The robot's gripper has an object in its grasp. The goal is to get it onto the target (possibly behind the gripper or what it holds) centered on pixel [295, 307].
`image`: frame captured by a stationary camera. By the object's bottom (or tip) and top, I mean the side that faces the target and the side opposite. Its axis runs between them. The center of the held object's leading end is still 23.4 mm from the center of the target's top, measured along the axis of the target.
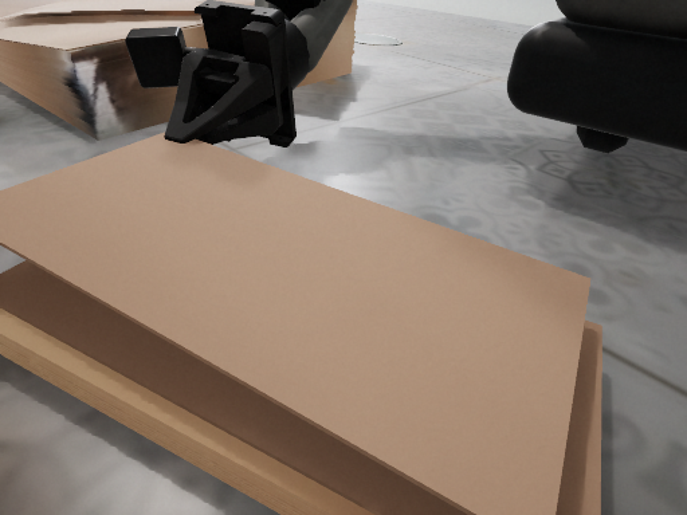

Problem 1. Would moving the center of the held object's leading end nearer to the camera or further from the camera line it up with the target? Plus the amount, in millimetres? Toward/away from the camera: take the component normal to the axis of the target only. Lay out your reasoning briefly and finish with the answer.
Bottom at [272, 248], target at [295, 307]
Gap along the axis ≈ 23.4 mm
Pushed straight on, it lands at [272, 288]
Its miss has a component of 18.7 px further from the camera
Scale that way ≈ 1.35 px/mm
Offset = 18.7 / 1.35 = 13.9 mm
=> 13.9 mm nearer
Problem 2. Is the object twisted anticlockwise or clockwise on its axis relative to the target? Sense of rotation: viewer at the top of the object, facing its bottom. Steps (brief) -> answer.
Across its bottom, its midline runs from [78, 165] to [579, 381]
Matched to the target, that would run from [69, 168] to [581, 370]
So it's rolled about 2° clockwise
=> Clockwise
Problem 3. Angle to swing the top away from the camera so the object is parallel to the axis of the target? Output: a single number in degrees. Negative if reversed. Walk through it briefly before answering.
If it were straight, the object would be seen about 56° from end-on
It's seen about 55° from end-on
Its top leans 56 - 55 = 1° nearer to the camera, so its bottom points further from the camera
=> 1
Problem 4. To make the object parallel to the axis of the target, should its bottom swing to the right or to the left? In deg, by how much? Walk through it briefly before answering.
Bottom at [272, 248]
10 mm back along its center line: [272, 230]
If it were straight, that would be at [272, 229]
The difference has a component of 0.4 px to the right
At about 2.28 px/mm, that's 0.4 / 2.28 = 0.2 mm
Its top leans asin(0.2 / 10) = 1° that way, so its bottom points to the left
=> 1 degree right
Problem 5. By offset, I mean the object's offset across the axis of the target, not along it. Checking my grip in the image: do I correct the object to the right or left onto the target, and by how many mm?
Right, 10.8 mm
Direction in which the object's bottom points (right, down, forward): [-0.10, 0.81, 0.58]
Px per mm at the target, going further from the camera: 1.4
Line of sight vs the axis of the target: 49 degrees
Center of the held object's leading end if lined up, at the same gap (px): [296, 266]
